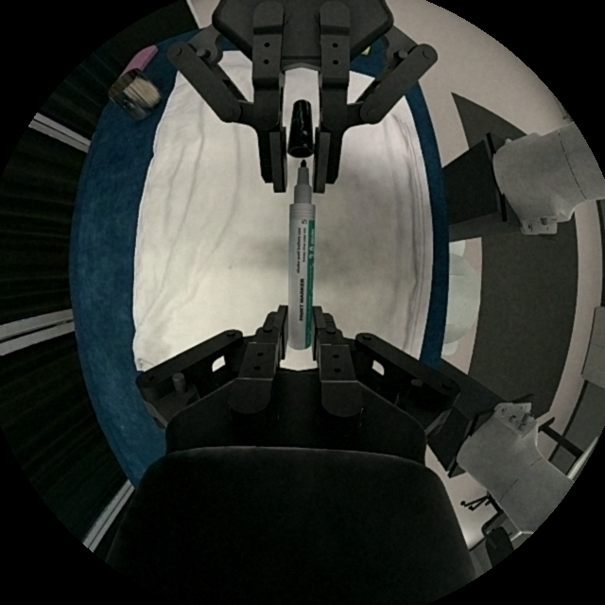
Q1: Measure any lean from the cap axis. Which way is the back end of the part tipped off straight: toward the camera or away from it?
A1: The back end is tipped away from the camera.
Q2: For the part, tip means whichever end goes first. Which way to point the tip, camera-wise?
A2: Away from the camera.
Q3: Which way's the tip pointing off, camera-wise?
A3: Toward the camera.
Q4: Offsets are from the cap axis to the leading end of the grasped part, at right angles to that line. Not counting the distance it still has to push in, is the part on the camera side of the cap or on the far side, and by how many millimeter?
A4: On the far side, 7.6 mm.
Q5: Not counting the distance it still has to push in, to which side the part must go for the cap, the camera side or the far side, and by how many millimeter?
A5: To the camera side, 7.6 mm.
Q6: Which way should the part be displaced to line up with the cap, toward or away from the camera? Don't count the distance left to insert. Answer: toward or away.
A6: toward
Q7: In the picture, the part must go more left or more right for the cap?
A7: More left
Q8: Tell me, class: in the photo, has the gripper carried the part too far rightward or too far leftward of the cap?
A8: It has carried it too far rightward.
